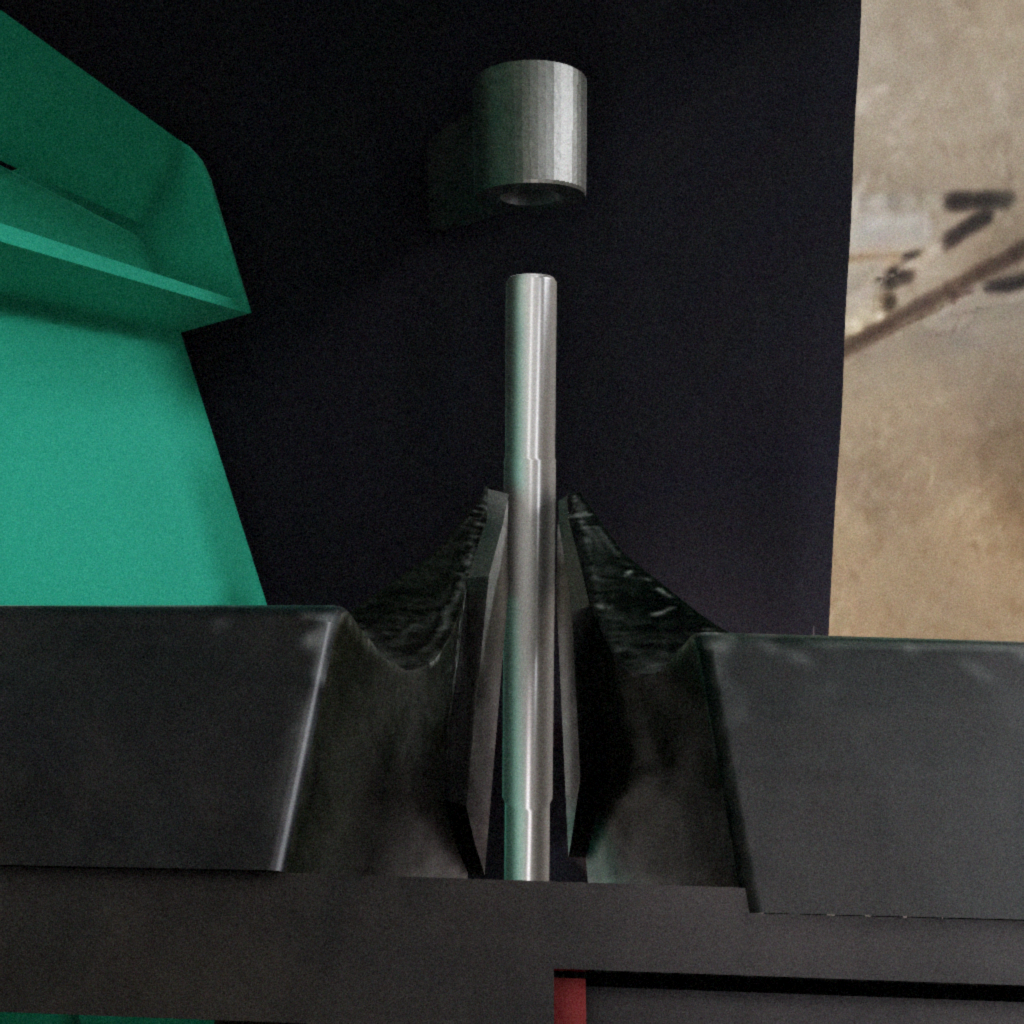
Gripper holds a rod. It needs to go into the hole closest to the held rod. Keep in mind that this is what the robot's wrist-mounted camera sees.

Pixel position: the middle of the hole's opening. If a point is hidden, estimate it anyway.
[530, 197]
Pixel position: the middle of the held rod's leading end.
[531, 277]
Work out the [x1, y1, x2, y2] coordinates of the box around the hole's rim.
[500, 189, 560, 205]
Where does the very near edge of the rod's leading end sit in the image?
[531, 271]
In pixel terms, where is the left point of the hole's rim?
[499, 198]
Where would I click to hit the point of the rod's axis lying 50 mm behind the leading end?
[529, 534]
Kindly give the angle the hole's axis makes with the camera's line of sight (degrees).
76°
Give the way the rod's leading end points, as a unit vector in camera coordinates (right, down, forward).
[0.01, -1.00, -0.09]
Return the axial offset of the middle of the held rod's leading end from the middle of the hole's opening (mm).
15.6 mm
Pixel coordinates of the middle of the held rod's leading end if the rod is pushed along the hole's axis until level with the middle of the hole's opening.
[531, 193]
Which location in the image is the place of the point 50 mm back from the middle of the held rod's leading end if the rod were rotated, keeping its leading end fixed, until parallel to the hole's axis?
[532, 532]
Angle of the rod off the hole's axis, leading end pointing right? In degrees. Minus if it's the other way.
+1
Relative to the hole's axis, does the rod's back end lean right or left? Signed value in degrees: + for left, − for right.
+1
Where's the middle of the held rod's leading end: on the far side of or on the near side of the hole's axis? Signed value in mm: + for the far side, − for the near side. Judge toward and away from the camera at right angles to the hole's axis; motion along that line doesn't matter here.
-3.5
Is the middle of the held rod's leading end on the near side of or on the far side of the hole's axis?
Near side
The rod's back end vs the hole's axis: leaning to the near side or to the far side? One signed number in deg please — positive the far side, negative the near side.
-4
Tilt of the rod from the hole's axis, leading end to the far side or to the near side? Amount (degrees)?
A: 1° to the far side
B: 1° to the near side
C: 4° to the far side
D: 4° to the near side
C
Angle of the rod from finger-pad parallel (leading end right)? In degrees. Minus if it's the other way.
-1
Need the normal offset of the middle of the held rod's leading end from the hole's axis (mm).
3.6 mm
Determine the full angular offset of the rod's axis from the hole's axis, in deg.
4°
